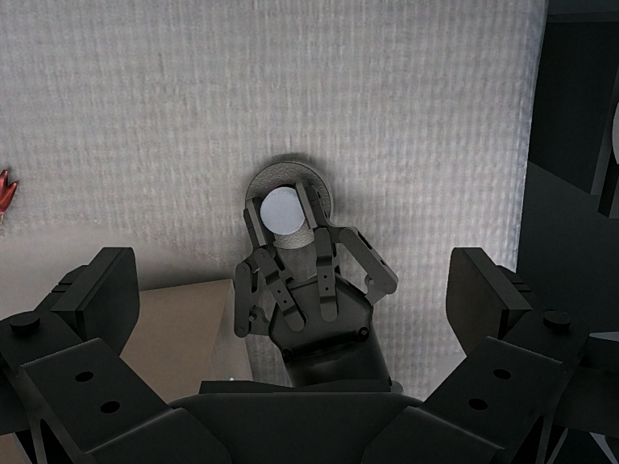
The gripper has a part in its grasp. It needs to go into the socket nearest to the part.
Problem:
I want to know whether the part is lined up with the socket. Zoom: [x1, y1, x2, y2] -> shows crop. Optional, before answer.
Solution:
[240, 160, 340, 260]
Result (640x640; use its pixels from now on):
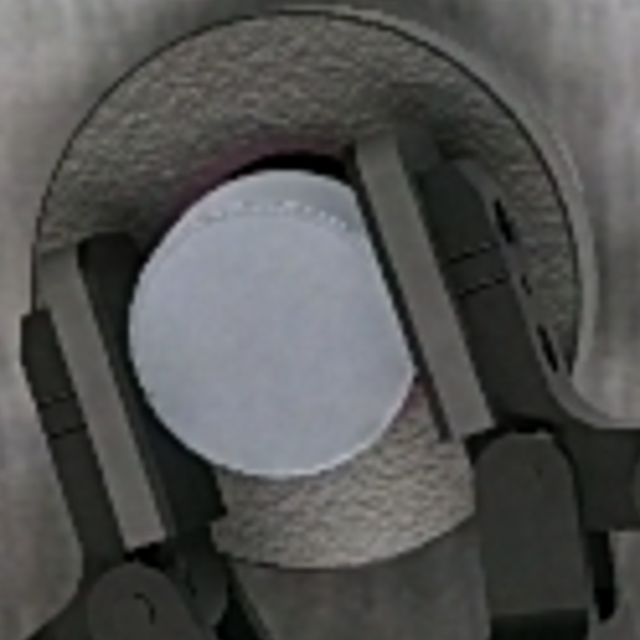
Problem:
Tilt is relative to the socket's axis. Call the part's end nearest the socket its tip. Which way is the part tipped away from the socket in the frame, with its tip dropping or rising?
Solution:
rising
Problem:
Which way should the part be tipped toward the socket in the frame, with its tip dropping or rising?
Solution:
dropping
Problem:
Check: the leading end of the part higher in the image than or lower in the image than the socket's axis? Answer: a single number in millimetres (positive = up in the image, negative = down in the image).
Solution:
-0.7
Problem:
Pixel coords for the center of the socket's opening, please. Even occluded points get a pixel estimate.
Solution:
(301, 295)
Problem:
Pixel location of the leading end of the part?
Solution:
(292, 304)
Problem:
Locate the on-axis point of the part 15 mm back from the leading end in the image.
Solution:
(271, 340)
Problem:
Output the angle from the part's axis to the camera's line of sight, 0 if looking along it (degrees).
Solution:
20°
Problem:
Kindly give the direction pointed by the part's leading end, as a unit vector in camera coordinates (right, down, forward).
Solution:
[0.13, -0.33, 0.93]
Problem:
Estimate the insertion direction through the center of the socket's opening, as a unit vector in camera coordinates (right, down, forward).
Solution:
[0.19, -0.17, 0.97]
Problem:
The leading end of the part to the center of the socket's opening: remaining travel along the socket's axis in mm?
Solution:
Can't tell exactly from nearly end-on: about 0 to 18 mm. A side view would settle it.
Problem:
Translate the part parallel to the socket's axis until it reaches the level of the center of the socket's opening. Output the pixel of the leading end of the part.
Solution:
(298, 301)
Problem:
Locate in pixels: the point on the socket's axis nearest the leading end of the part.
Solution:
(295, 298)
